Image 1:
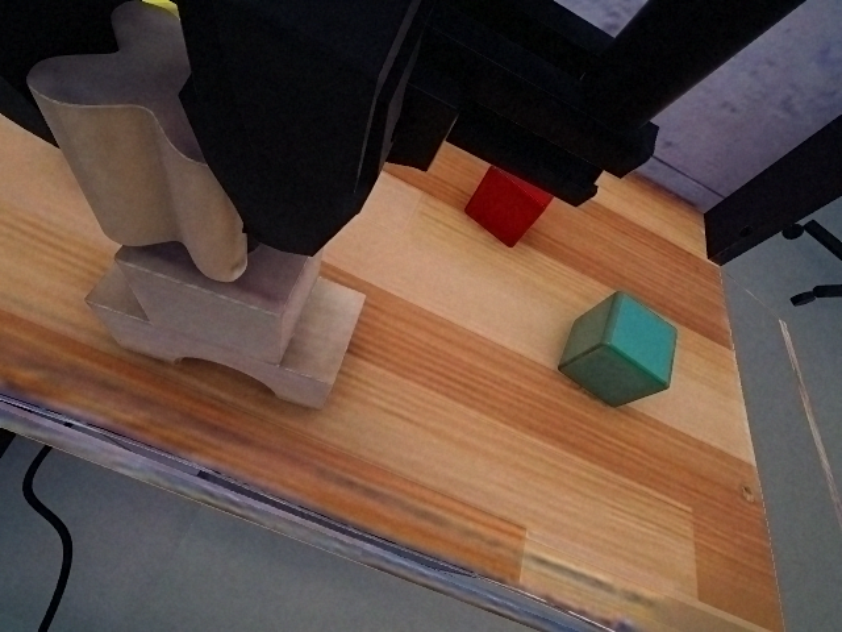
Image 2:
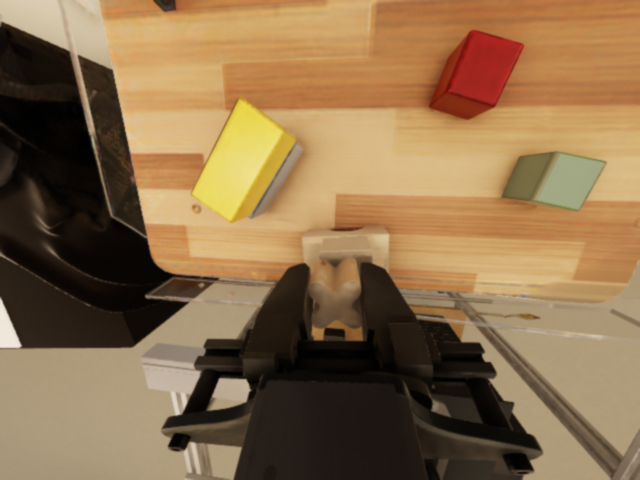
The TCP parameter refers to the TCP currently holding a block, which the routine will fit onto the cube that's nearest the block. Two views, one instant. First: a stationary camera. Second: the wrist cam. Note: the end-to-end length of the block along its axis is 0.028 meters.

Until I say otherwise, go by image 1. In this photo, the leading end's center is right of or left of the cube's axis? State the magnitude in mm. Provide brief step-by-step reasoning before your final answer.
Leading end at x=200, y=214, cube at x=235, y=230
Gap along the axis ≈ 2.5 mm
Pushed straight on, it lands at x=202, y=222
Its miss has a component of 31.6 px left
Scale that way ≈ 5.65 px/mm
Offset = 31.6 / 5.65 = 5.6 mm
Final answer: Left, 5.6 mm

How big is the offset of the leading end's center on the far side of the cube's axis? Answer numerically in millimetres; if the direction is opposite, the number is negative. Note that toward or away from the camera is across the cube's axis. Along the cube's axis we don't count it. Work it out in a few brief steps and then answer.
Image 1: leading end at x=200, y=214, cube at x=235, y=230
Image 2: leading end at x=336, y=278, cube at x=346, y=274
Let g be the gap along the axis, d the offset away from image 1's camera, and s the offset to the right in image 1
s ≈ -5.6 mm
In image 1 it looks 2.9 mm out along the axis: 0.62 g + 0.79 d + 0.04 s = 2.9
In image 2 it looks 2.3 mm out along the axis: 0.42 g - 0.76 d - 0.5 s = 2.3
Solving: g = 2.5 mm, d = 2.0 mm
Final answer: +2.0

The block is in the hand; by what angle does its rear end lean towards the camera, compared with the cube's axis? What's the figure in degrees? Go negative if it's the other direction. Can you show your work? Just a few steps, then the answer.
If it were straight, the block would be seen about 40° from end-on
It's seen about 39° from end-on
Its rear end leans 40 - 39 = 1° closer to the camera, so its leading end points farther from the camera
Final answer: +1
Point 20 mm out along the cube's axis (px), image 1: x=226, y=149
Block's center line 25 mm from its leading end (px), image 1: x=179, y=95
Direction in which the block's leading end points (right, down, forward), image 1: [-0.35, 0.44, 0.83]
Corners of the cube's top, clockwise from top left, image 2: x=318, y=251, x=372, y=249, x=373, y=297, x=322, y=297
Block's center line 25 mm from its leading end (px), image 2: x=335, y=302
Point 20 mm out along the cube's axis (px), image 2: x=346, y=292
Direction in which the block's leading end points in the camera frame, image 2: [0.09, -0.27, 0.96]
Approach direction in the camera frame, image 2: [0.11, -0.27, 0.96]
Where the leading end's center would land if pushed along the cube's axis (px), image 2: x=336, y=276
